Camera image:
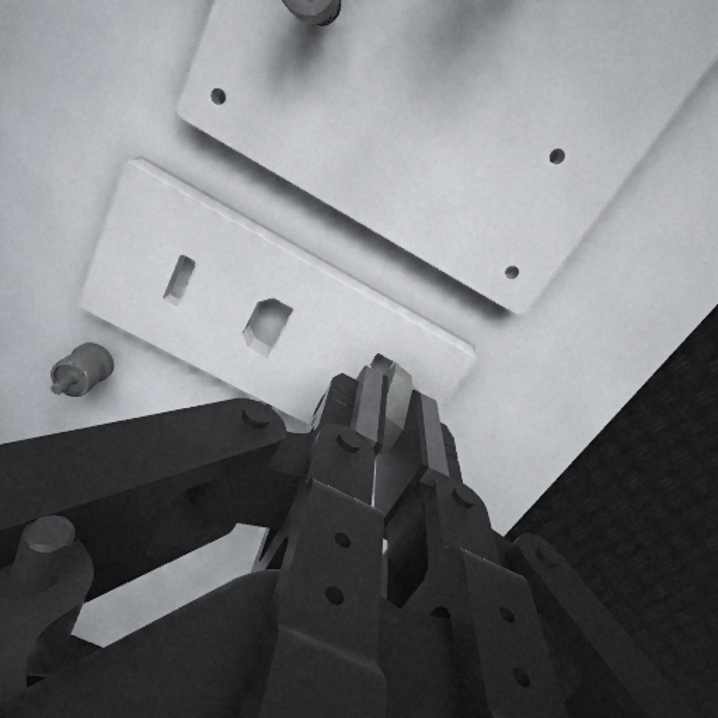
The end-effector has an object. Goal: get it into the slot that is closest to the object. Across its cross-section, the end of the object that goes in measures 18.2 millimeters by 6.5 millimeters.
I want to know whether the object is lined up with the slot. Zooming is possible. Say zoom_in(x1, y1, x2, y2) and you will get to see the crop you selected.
zoom_in(320, 300, 470, 450)
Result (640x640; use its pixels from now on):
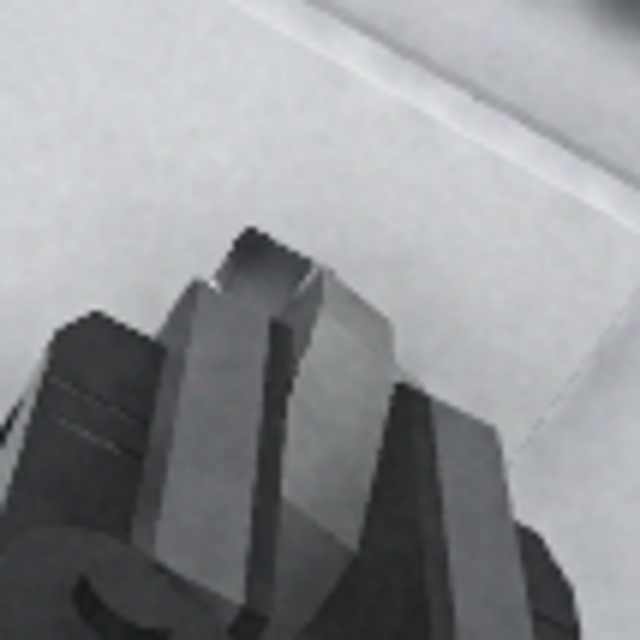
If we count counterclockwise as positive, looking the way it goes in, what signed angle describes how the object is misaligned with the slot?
-10.4°
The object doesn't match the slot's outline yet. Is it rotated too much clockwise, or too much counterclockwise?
It's rotated too much clockwise.
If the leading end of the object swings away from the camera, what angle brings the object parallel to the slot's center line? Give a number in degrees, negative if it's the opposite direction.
-0.6
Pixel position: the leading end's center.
(273, 382)
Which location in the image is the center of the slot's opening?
(224, 356)
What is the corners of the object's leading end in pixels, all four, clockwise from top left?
(323, 267), (393, 323), (226, 491), (157, 439)
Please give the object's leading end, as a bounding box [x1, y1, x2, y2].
[157, 267, 393, 491]
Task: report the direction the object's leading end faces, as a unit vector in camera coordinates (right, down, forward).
[0.07, -0.40, 0.92]
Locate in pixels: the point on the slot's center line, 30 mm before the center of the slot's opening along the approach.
(201, 578)
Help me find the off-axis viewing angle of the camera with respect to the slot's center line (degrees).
26.8°
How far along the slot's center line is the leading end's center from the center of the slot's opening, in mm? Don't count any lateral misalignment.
3.9 mm
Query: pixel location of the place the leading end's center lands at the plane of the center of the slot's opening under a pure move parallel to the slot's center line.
(274, 357)
